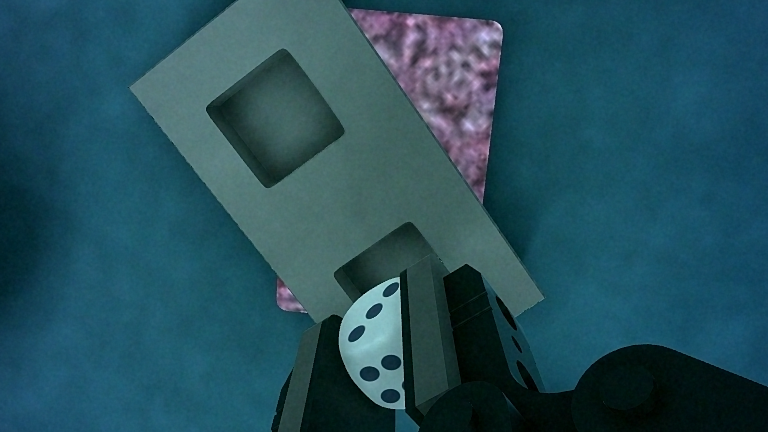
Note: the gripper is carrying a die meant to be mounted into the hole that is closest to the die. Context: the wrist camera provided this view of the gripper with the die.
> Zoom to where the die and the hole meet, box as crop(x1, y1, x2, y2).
crop(260, 150, 530, 420)
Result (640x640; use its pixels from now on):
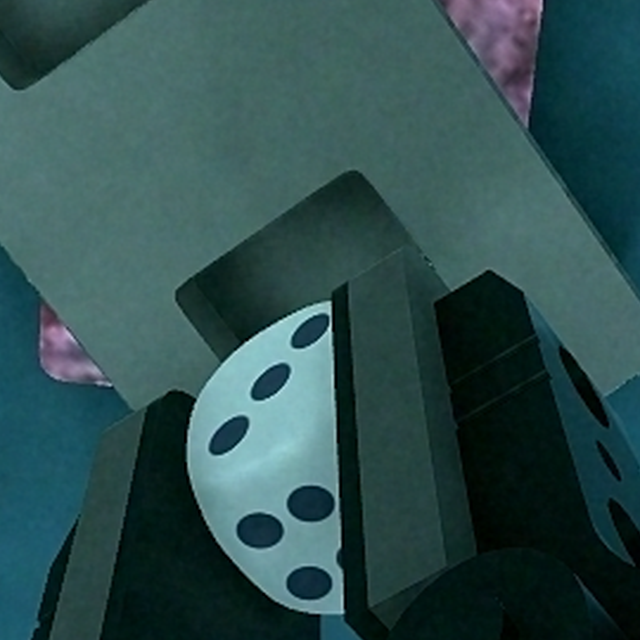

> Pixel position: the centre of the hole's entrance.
(328, 318)

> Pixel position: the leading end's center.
(329, 387)

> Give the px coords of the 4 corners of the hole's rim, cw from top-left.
(167, 293), (357, 162), (488, 343), (301, 466)

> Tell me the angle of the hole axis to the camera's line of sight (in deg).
20°

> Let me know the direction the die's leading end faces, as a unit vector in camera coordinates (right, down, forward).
[-0.01, -0.44, 0.90]

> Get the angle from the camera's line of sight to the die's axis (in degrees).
37°

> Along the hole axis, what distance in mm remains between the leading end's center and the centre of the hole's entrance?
18.4 mm

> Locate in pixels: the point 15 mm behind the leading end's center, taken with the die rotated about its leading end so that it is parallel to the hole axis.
(332, 465)

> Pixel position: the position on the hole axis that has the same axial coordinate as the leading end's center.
(332, 390)

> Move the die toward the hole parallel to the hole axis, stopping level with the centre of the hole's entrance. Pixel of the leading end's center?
(326, 315)

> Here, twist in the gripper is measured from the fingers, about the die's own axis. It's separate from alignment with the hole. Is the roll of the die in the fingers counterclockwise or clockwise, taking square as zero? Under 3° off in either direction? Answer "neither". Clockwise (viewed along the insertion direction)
neither

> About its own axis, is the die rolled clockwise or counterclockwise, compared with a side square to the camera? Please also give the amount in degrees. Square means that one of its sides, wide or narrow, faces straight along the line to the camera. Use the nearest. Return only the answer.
Counterclockwise, 31°

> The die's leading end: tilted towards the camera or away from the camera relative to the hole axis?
Towards

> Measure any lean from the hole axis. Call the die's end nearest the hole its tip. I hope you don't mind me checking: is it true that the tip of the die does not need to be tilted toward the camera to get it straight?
Yes
